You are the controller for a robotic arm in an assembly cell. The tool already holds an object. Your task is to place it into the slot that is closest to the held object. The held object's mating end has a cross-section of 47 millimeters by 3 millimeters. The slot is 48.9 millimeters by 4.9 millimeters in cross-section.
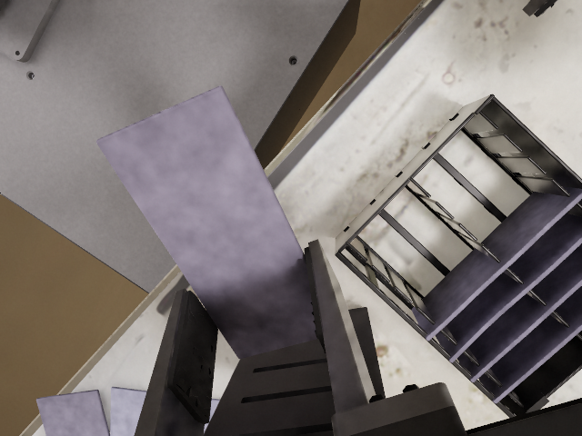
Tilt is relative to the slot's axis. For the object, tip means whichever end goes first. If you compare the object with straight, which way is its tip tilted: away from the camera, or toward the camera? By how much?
Away from the camera, 19.2 degrees
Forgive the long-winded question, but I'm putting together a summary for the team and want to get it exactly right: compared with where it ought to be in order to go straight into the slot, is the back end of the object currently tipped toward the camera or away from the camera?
Toward
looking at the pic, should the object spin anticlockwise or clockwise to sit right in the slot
anticlockwise
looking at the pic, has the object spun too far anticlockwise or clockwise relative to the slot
clockwise
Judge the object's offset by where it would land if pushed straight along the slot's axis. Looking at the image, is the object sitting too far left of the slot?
No
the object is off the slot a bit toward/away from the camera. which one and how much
toward, 3.3 mm
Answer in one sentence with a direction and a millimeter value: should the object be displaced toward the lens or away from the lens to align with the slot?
It should be displaced 3.3 mm away from the lens.
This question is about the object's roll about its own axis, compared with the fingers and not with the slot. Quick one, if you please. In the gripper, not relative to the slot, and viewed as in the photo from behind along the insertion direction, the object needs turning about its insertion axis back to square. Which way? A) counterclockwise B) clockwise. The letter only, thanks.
A
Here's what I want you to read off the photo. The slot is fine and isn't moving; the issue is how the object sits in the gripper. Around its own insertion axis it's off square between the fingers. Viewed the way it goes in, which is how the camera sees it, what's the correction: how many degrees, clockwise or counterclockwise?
5.8 degrees counterclockwise
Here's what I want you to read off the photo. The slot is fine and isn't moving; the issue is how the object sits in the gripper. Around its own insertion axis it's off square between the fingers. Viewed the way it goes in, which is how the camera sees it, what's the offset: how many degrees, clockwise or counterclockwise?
5.8 degrees clockwise
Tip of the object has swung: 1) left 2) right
2
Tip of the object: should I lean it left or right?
Left.
